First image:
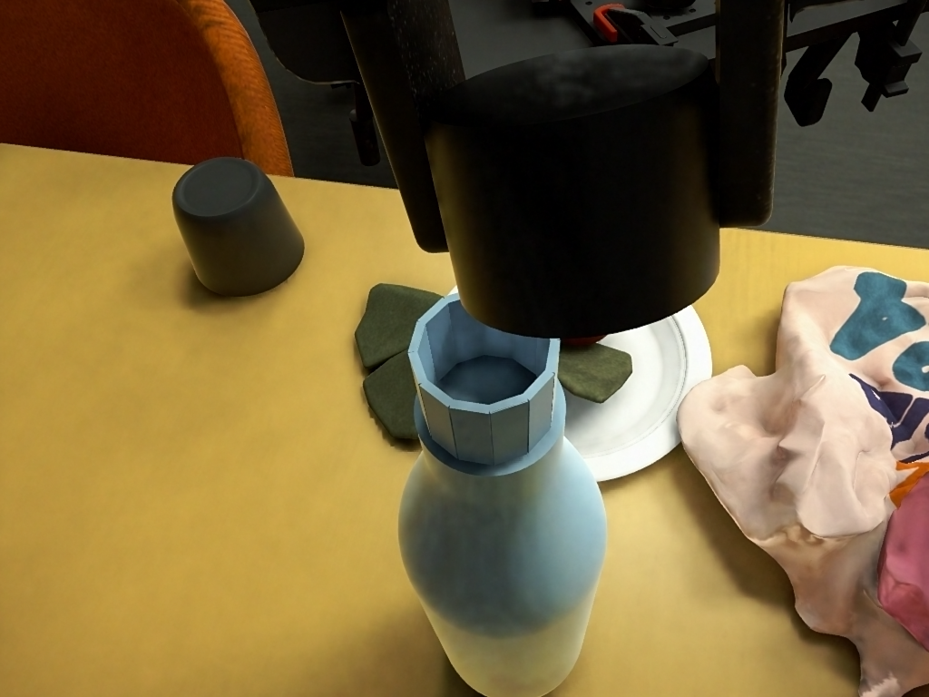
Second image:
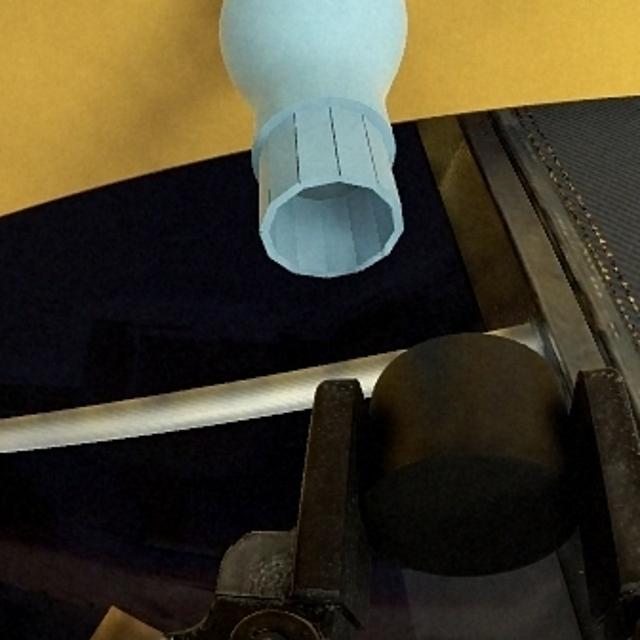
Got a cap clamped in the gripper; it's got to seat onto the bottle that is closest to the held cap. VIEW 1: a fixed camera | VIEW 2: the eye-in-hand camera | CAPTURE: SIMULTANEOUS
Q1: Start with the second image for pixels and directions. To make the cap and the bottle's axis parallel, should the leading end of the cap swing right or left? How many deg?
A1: left, 11 deg
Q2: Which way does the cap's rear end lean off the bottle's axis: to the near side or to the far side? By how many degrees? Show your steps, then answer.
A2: If it were straight, the cap would be seen about 67° from end-on
It's seen about 44° from end-on
Its rear end leans 67 - 44 = 23° to the near side, so its leading end points to the far side
Answer: near side, 23 deg
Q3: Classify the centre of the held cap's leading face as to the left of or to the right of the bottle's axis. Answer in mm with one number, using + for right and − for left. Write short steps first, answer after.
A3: Leading end at [467, 410], bottle at [332, 231]
Gap along the axis ≈ 42.2 mm
Pushed straight on, it lands at [421, 248]
Its miss has a component of 83.3 px right
Scale that way ≈ 4.41 px/mm
Offset = 83.3 / 4.41 = 18.9 mm
Answer: 18.9
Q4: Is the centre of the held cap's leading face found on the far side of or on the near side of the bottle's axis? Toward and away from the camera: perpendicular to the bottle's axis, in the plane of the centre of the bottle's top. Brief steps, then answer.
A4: The second image: leading end at [467, 410], bottle at [332, 231]
The first image: leading end at [584, 271], bottle at [483, 346]
Let g be the gap along the axis, d the offset away from the second image's camera, and s the offset to the right in the second image
s ≈ 18.9 mm
In the second image it looks 37.3 mm out along the axis: 0.72 g + 0.69 d - 0.08 s = 37.3
In the first image it looks 9.7 mm out along the axis: 0.55 g - 0.81 d - 0.19 s = 9.7
Solving: g = 42.2 mm, d = 12.2 mm
Answer: far side
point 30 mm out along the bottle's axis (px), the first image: [476, 252]
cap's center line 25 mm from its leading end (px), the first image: [565, 98]
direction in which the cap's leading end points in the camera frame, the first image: [0.18, 0.83, 0.53]
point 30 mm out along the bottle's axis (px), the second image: [350, 347]
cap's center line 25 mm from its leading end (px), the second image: [472, 516]
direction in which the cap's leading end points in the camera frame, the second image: [0.02, -0.51, 0.86]
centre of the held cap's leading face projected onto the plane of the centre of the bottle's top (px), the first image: [568, 408]
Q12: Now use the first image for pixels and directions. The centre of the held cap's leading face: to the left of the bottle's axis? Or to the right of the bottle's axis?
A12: right
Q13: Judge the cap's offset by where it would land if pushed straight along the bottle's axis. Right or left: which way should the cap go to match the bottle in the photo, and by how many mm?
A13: Left, 17.3 mm
